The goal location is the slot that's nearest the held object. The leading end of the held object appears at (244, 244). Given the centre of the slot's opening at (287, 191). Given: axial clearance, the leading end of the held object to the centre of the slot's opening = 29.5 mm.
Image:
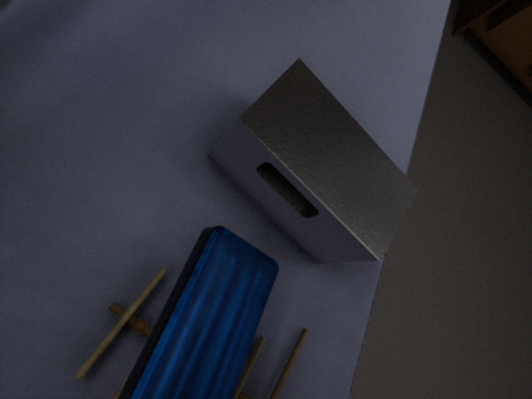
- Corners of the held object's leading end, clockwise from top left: (203, 223), (221, 221), (283, 263), (264, 262)
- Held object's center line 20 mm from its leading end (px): (218, 305)
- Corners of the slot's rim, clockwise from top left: (253, 169), (267, 159), (322, 214), (304, 219)
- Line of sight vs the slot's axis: 60°
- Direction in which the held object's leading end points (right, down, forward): [0.36, -0.84, 0.41]
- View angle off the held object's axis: 74°
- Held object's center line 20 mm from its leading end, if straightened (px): (204, 296)
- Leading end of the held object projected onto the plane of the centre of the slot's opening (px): (293, 180)

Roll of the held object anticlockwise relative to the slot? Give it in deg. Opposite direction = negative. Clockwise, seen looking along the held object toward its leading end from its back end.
-14

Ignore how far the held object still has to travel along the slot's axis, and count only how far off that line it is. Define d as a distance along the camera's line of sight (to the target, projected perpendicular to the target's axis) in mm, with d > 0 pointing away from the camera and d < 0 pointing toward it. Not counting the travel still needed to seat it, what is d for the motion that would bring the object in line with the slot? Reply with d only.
8.8

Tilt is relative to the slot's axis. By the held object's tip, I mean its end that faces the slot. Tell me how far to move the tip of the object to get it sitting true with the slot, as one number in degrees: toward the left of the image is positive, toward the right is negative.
-14°

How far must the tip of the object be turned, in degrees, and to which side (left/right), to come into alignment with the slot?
14 degrees, right

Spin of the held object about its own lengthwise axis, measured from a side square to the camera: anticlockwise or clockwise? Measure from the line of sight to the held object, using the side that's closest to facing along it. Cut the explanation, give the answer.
Clockwise

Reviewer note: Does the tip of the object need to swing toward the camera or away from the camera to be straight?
The tip needs to swing 2° away from the camera.
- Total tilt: 14°
